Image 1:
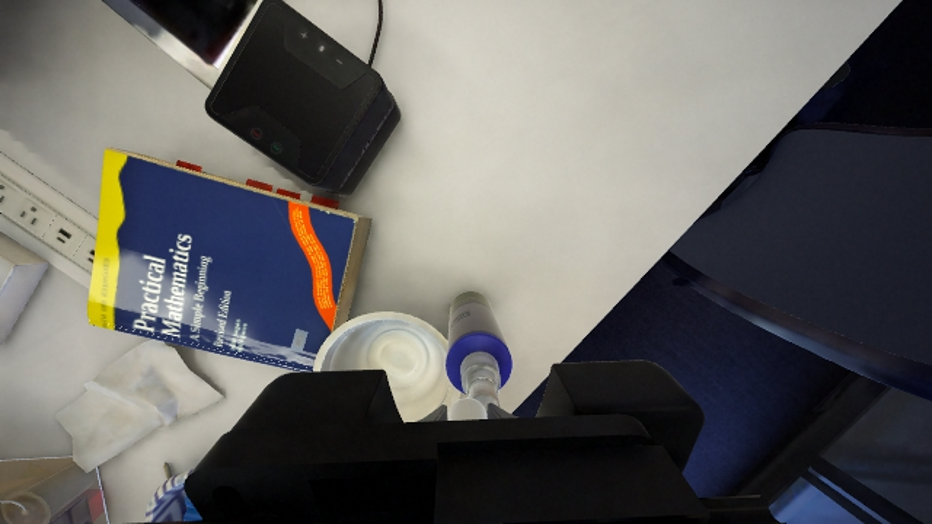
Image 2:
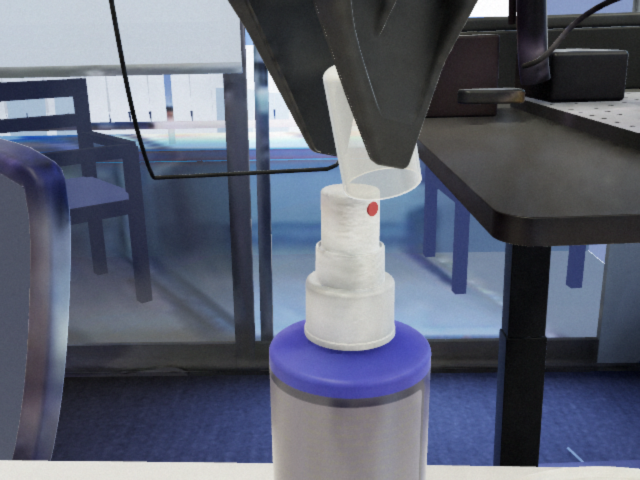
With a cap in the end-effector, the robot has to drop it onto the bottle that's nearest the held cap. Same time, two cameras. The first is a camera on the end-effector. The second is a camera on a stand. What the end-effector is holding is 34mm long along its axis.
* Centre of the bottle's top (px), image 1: [485, 410]
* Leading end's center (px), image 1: [467, 418]
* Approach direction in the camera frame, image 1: [-0.03, -0.13, 0.99]
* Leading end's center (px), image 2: [382, 183]
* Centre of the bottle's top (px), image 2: [350, 188]
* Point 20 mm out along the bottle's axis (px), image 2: [350, 119]
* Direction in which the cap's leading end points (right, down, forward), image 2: [0.19, 0.87, 0.45]
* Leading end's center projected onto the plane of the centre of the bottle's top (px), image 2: [382, 193]
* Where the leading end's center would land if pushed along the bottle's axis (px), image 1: [467, 415]

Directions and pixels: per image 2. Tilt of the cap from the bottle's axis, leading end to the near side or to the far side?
Far side

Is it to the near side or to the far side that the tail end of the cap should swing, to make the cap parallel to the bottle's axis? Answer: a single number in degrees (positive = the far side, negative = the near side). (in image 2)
11.0

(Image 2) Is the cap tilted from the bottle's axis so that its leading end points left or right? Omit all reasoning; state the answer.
Right

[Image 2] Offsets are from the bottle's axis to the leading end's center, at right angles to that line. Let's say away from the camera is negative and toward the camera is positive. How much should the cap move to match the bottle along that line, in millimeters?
-6 mm

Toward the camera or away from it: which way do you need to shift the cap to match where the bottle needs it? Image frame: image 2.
Away

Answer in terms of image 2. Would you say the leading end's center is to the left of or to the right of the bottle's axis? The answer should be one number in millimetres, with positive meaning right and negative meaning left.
9

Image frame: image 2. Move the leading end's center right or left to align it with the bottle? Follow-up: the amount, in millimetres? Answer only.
9 mm left
